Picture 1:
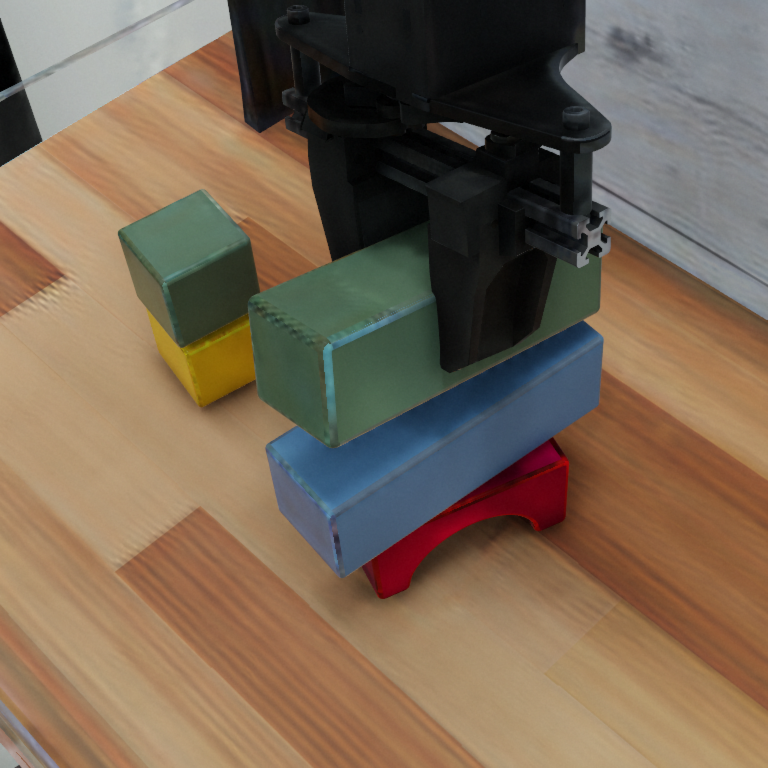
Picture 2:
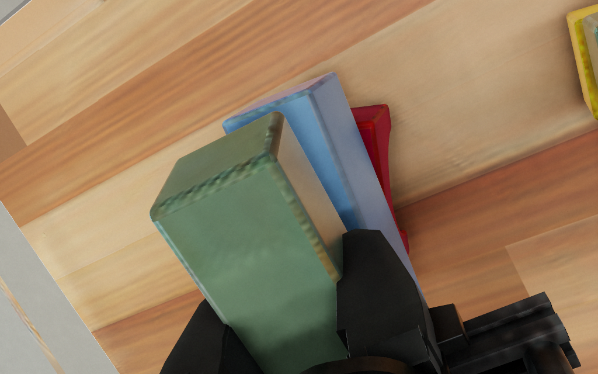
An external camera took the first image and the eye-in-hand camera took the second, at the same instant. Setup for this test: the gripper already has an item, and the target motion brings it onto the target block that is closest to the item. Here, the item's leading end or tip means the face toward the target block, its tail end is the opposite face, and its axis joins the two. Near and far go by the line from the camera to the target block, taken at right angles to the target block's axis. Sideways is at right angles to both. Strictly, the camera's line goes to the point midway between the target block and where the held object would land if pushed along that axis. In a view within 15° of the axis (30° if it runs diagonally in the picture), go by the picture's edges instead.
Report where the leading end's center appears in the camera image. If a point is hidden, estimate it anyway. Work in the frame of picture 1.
[435, 355]

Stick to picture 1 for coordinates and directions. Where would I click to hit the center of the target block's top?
[436, 389]

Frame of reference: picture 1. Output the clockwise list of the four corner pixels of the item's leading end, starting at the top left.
[255, 400], [521, 273], [602, 313], [331, 454]

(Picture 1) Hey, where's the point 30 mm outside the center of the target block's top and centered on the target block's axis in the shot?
[431, 309]

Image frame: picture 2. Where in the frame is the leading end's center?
[308, 269]

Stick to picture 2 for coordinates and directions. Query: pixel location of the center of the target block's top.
[322, 247]

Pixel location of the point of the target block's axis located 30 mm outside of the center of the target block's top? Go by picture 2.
[290, 300]

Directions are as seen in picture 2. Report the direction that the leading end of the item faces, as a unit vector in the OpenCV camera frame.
[0.03, -0.43, 0.90]

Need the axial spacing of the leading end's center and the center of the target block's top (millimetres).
13

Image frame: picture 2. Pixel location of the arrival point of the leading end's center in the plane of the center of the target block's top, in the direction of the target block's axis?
[321, 247]

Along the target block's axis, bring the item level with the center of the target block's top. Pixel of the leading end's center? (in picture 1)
[437, 390]

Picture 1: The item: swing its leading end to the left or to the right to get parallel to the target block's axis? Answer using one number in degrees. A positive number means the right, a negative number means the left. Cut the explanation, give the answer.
1

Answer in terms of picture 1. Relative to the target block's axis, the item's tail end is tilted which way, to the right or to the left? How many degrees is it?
1° right

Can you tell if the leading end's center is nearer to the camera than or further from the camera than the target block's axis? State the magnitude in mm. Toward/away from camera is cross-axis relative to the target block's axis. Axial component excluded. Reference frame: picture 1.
0 mm

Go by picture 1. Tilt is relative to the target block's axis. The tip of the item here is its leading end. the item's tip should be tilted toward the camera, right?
no

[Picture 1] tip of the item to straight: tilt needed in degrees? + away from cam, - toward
+16°

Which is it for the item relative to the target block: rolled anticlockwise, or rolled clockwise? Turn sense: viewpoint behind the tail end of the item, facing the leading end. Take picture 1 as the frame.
Anticlockwise

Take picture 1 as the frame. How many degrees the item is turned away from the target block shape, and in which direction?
2° counterclockwise

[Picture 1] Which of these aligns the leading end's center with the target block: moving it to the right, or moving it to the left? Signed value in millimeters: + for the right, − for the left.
0
